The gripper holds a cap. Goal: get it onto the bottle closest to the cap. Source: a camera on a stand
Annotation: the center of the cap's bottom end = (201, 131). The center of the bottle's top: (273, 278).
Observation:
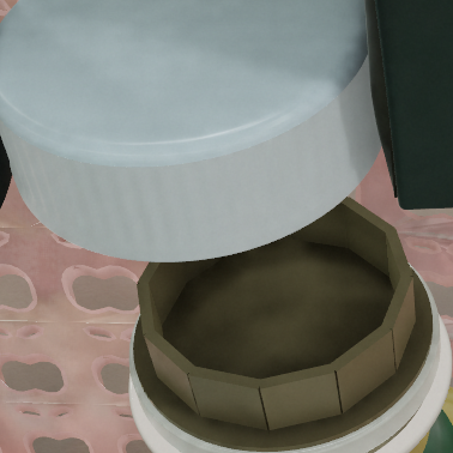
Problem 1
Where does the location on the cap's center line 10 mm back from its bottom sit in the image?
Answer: (182, 50)
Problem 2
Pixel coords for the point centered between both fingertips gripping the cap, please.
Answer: (211, 173)
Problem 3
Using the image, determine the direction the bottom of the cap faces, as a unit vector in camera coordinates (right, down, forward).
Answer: [0.08, 0.66, 0.75]
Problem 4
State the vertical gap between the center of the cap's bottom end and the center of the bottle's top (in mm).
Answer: 23.3 mm
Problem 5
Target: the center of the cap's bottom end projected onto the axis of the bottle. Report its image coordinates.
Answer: (242, 121)
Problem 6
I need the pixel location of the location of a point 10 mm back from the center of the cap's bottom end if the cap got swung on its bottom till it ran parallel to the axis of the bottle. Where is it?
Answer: (182, 49)
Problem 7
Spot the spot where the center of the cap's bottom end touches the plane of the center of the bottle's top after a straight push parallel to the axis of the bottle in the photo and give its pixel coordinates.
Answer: (237, 287)
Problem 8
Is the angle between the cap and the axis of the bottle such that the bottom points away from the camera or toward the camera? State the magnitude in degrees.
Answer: away, 1.0 degrees
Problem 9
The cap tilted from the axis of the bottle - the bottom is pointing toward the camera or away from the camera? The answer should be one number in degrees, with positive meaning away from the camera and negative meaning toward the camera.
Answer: +1.0
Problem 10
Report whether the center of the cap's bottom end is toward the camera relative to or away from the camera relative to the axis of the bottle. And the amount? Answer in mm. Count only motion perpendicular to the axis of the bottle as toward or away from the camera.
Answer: toward, 0.2 mm
